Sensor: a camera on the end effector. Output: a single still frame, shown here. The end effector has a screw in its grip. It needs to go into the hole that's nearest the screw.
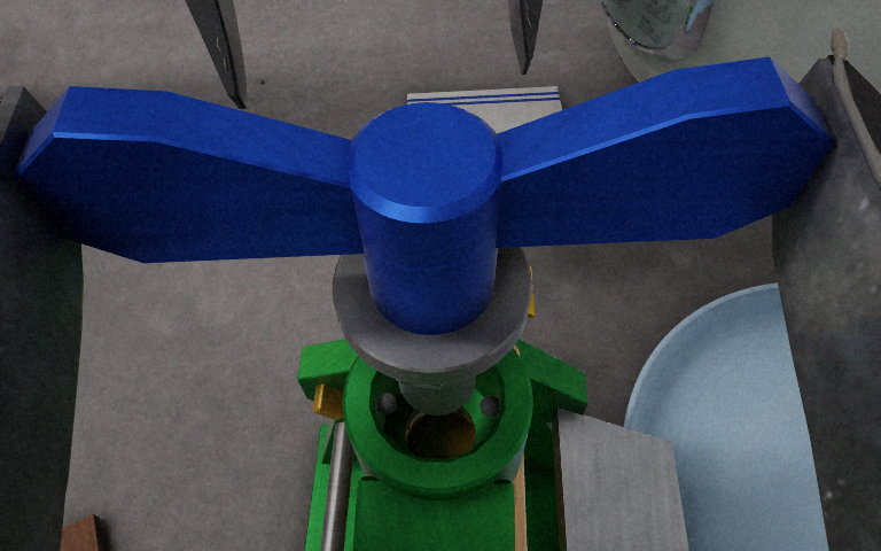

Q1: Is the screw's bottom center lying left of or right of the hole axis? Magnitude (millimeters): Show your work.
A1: Bottom at [437, 382], hole at [437, 395]
Gap along the axis ≈ 0.3 mm
Pushed straight in, it lands at [437, 383]
Its miss has a component of 1.4 px right
Scale that way ≈ 6.34 px/mm
Offset = 1.4 / 6.34 = 0.2 mm
=> right, 0.2 mm
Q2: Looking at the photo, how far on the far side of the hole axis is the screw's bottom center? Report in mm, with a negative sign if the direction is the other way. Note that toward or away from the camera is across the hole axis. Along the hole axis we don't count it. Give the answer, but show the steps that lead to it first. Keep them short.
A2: Bottom at [437, 382], hole at [437, 395]
Gap along the axis ≈ 0.3 mm
Pushed straight in, it lands at [437, 383]
Its miss has a component of 11.6 px away from the camera
Scale that way ≈ 5.92 px/mm
Offset = 11.6 / 5.92 = 2.0 mm
=> 2.0
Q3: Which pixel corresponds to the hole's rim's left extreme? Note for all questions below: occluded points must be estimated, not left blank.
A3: [372, 399]
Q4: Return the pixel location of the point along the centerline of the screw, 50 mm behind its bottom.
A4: [425, 169]
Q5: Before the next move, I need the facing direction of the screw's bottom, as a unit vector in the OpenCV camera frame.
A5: [0.02, 0.54, 0.84]
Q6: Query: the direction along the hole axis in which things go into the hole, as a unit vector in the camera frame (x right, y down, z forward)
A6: [0.02, 0.54, 0.84]
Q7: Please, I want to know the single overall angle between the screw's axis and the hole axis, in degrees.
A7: 0°
